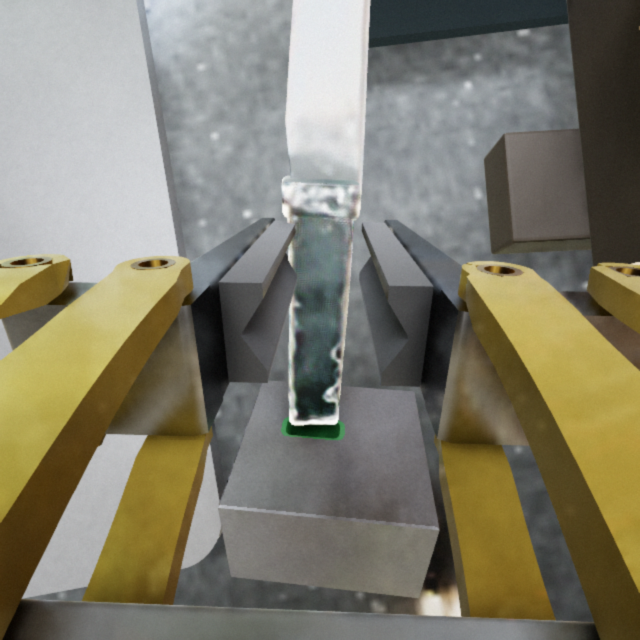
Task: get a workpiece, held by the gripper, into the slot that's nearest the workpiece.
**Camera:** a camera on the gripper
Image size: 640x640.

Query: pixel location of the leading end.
(313, 421)
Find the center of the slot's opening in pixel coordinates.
(313, 428)
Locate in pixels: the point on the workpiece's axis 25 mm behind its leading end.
(315, 376)
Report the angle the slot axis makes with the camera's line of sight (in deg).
44
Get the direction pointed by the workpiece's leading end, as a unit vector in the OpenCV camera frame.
[-0.03, 0.87, 0.49]
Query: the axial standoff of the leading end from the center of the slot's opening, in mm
2.2
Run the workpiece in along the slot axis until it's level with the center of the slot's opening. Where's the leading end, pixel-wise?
(313, 424)
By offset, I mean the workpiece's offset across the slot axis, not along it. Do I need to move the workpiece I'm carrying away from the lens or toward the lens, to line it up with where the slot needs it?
I need to move it toward the lens.
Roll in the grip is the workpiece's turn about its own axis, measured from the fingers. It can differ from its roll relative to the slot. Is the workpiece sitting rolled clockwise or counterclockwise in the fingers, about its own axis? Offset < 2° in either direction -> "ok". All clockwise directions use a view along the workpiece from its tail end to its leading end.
Counterclockwise
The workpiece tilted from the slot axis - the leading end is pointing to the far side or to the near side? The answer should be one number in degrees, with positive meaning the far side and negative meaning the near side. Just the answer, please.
-1
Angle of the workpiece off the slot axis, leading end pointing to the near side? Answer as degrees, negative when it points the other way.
1
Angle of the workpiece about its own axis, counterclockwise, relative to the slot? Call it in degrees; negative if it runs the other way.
8
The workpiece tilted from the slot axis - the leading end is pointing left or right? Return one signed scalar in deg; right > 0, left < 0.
-1
